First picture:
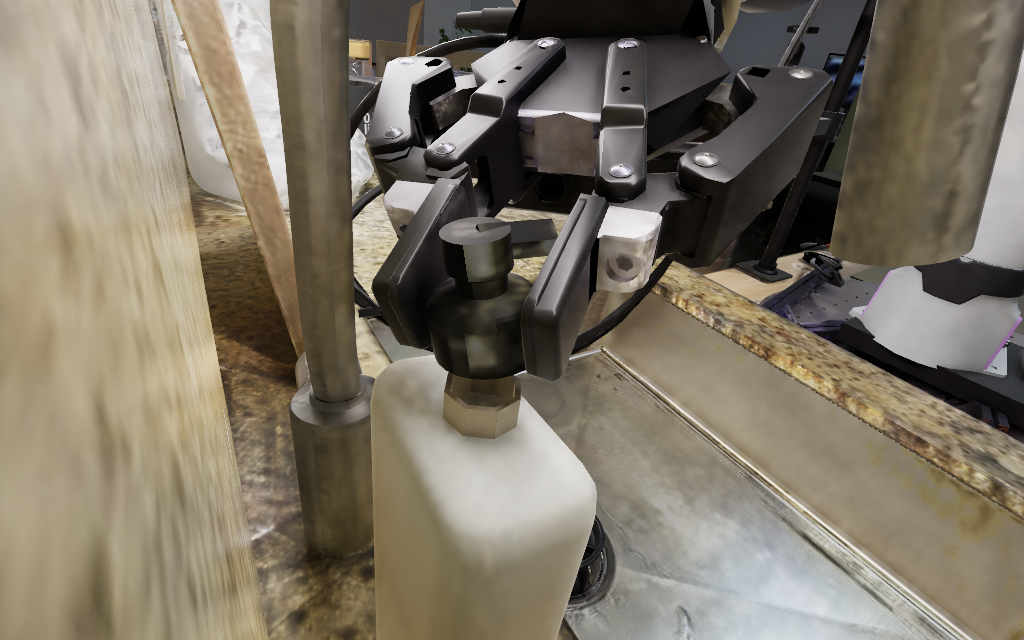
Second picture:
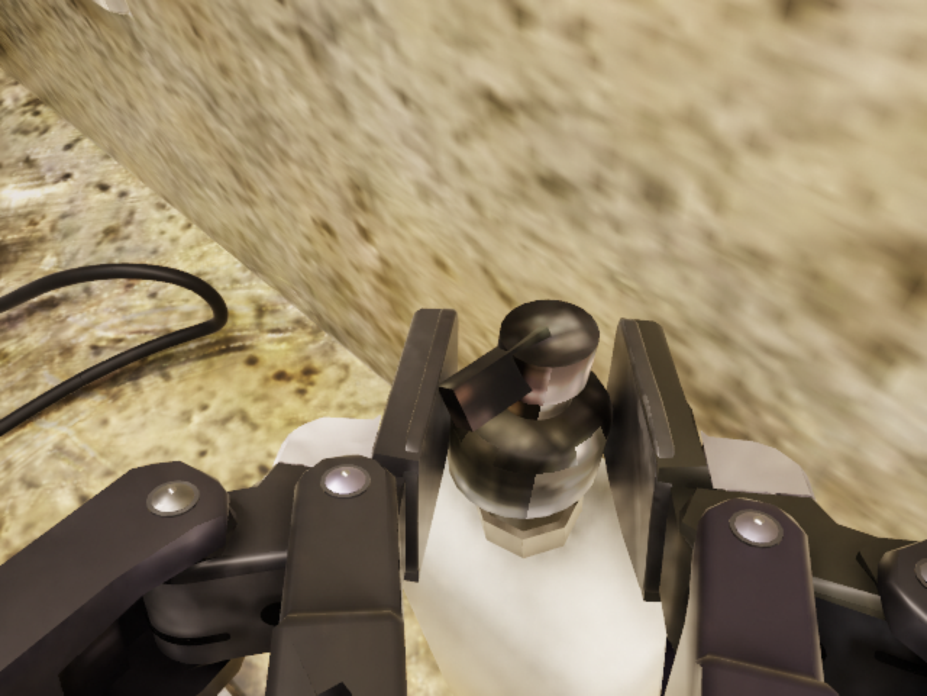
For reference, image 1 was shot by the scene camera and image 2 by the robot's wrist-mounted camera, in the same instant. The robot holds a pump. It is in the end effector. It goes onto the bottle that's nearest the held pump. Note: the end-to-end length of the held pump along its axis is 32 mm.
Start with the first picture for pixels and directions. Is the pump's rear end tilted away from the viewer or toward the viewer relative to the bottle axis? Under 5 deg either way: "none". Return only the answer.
Toward

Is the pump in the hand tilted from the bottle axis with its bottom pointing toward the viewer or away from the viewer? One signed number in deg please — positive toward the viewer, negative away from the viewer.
-6

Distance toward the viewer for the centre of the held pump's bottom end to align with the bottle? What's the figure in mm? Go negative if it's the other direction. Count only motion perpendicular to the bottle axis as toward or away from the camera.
-0.1

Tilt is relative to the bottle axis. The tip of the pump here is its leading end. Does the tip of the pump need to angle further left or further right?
Further left

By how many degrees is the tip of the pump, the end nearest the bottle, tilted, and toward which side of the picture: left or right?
10° to the right
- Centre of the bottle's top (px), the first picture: [483, 385]
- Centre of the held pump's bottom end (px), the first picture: [489, 348]
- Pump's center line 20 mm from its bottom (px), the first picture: [480, 275]
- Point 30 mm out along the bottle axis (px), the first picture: [495, 275]
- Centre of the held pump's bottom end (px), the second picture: [523, 457]
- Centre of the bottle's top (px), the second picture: [526, 486]
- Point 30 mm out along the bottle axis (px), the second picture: [523, 399]
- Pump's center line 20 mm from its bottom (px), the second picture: [539, 379]
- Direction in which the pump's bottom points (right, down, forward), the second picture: [-0.07, 0.68, 0.73]
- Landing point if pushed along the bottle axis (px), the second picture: [524, 486]
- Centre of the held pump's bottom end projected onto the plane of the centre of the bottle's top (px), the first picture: [485, 385]

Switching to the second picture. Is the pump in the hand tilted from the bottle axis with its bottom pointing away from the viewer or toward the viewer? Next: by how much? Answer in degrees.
9 deg toward
